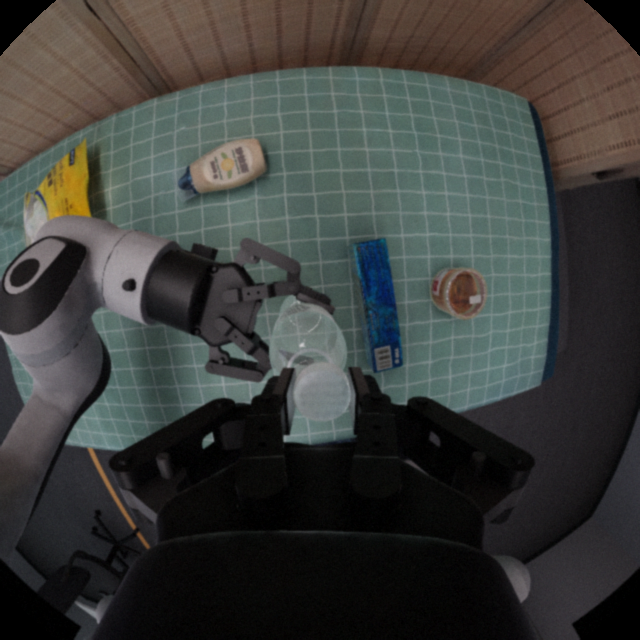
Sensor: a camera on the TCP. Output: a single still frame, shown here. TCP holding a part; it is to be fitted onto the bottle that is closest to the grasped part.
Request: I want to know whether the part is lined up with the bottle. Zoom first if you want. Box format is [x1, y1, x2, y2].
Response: [240, 320, 360, 440]
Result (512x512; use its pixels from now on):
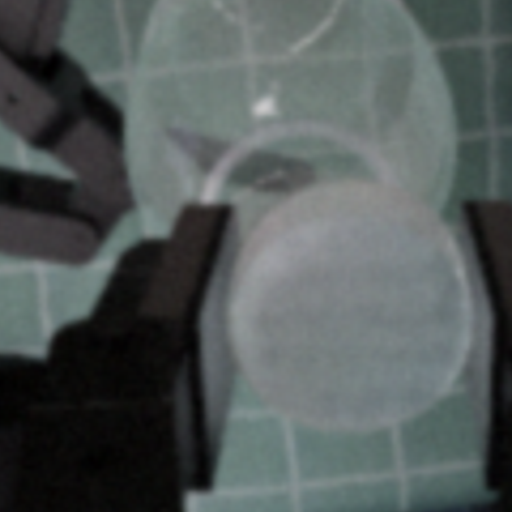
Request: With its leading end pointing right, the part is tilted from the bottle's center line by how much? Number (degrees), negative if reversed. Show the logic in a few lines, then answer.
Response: Leading end at [348, 285]
10 mm back along its center line: [348, 318]
If it were straight, that would be at [355, 319]
The difference has a component of 6.4 px left
At about 8.12 px/mm, that's 6.4 / 8.12 = 0.8 mm
Its rear end leans asin(0.8 / 10) = 5° that way, so its leading end points right
Answer: 5
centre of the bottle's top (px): [307, 255]
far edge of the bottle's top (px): [321, 337]
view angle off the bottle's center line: 24°
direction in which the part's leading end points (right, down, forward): [0.00, -0.19, 0.98]
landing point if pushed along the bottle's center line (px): [341, 252]
